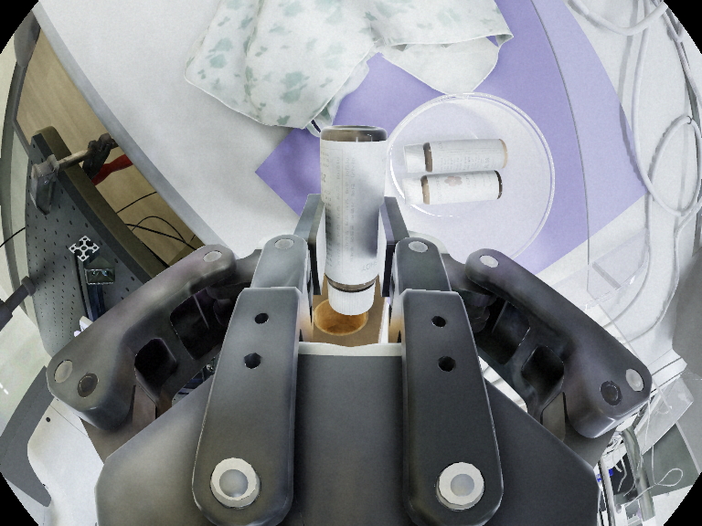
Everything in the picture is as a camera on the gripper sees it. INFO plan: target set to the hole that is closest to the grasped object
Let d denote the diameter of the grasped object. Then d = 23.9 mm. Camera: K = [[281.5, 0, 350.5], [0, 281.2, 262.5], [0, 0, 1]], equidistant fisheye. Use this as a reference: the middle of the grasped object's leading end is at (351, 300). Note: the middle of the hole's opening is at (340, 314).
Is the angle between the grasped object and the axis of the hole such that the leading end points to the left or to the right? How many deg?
Left, 1°
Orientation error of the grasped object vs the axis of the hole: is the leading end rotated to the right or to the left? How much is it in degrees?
Left, 1°
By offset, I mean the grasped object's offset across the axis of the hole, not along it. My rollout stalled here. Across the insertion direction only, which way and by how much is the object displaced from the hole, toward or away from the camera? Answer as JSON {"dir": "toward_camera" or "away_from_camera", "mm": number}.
{"dir": "away_from_camera", "mm": 1.3}
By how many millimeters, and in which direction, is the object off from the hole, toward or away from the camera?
1.3 mm away from the camera
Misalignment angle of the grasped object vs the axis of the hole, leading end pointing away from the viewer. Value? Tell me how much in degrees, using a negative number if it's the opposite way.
-2
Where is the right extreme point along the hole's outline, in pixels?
(365, 313)
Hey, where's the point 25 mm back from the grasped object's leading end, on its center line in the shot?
(351, 255)
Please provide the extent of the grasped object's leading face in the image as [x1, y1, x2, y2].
[328, 287, 373, 316]
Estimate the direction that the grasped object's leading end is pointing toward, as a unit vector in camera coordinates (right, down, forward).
[-0.01, 0.84, 0.54]
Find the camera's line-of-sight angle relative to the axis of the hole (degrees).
45°
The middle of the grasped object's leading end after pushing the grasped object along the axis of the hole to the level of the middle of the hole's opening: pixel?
(351, 312)
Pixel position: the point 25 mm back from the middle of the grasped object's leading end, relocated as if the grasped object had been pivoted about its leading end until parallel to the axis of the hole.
(350, 256)
